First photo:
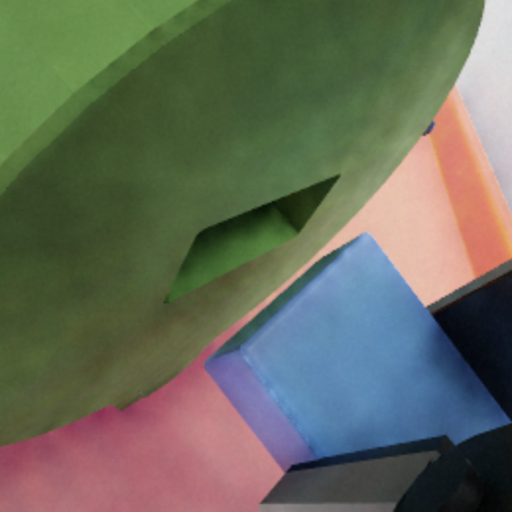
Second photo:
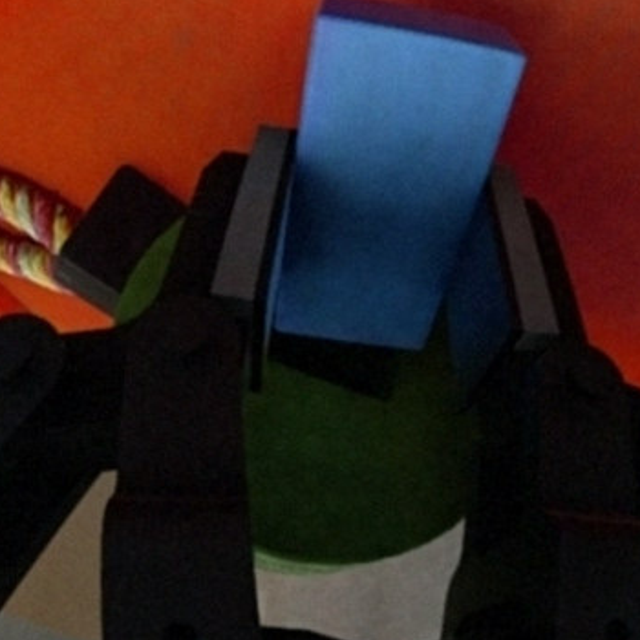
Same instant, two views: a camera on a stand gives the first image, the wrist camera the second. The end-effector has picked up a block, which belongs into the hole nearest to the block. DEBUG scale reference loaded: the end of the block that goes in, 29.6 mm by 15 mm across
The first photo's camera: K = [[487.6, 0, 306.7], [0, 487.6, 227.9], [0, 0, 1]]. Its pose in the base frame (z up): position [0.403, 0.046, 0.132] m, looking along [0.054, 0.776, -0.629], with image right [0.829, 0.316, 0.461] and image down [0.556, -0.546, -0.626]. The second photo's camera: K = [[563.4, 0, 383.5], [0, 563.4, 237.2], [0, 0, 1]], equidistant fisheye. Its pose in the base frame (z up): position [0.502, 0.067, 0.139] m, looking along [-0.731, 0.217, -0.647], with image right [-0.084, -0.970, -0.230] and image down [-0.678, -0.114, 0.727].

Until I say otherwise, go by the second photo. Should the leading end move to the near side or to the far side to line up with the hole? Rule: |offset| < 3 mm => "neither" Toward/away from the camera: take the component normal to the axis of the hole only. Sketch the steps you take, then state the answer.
The second photo: leading end at (349, 316), hole at (330, 343)
The first photo: leading end at (287, 292), hole at (259, 234)
Let g be the gap along the axis, d the offset away from the second photo's camera, and s the offset to the right in the second photo
s ≈ 1.3 mm
In the second photo it looks 6.6 mm out along the axis: 0.48 g + 0.88 d - 0.01 s = 6.6
In the first photo it looks 9.3 mm out along the axis: 0.96 g + 0.18 d - 0.22 s = 9.3
Solving: g = 9.6 mm, d = 2.3 mm
Final answer: neither

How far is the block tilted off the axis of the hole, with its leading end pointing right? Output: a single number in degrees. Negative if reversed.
9

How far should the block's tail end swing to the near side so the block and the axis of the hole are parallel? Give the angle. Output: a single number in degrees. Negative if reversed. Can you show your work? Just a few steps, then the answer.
If it were straight, the block would be seen about 32° from end-on
It's seen about 45° from end-on
Its tail end leans 45 - 32 = 13° to the far side, so its leading end points to the near side
Final answer: 13

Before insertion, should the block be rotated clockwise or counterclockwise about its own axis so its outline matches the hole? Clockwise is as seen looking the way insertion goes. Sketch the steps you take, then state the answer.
Across its leading end, its midline runs from (277, 305) to (420, 326)
Matched to the hole, that would run from (280, 296) to (419, 336)
So it's rolled about 11° counterclockwise
Final answer: Clockwise

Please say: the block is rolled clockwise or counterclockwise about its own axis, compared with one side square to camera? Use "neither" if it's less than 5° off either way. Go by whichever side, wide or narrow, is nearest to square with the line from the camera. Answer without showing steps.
Counterclockwise

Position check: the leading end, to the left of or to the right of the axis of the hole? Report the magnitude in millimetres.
1.3 mm right

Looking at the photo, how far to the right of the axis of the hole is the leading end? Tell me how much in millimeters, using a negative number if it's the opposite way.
1.3
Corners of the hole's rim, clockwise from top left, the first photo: (199, 230), (343, 172), (296, 236), (159, 307)
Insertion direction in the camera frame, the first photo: [-0.66, -0.72, 0.23]
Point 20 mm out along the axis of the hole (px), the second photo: (351, 296)
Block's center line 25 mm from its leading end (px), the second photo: (372, 217)
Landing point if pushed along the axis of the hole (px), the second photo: (339, 337)
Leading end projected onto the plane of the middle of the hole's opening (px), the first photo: (246, 246)

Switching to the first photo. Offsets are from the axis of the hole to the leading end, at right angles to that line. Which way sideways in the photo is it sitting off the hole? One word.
left

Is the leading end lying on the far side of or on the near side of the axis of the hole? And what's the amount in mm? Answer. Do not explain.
0.5 mm to the far side
